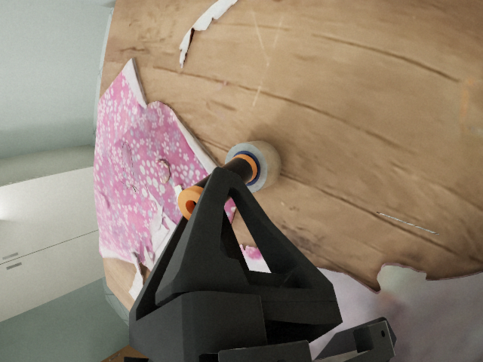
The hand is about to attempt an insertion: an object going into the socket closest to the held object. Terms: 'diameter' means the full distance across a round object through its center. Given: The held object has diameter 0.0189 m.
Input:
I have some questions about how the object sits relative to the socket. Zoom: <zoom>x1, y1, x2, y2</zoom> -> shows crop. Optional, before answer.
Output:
<zoom>170, 110, 310, 250</zoom>
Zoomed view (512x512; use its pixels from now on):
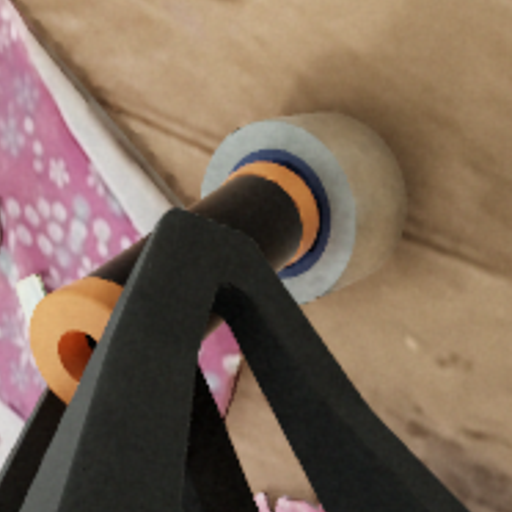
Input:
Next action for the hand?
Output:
Tilt the object's tail end 12 degrees up in the image and 4 degrees away from the camera, pivoting on its leading end. Shift the object 1.5 mm away from the camera. Then guide it straight in.
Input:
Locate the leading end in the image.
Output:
(270, 212)
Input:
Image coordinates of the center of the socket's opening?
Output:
(274, 214)
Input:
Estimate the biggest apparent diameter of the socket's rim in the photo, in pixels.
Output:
113 px
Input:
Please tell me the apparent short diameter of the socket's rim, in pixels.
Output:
92 px
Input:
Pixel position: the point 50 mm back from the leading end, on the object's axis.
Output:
(113, 335)
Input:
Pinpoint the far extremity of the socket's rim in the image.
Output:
(231, 226)
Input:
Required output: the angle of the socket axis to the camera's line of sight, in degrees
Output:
35 degrees
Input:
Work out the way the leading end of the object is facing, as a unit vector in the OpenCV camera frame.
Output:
[0.43, -0.37, 0.82]
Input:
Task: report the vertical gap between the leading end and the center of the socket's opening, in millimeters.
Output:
3.0 mm
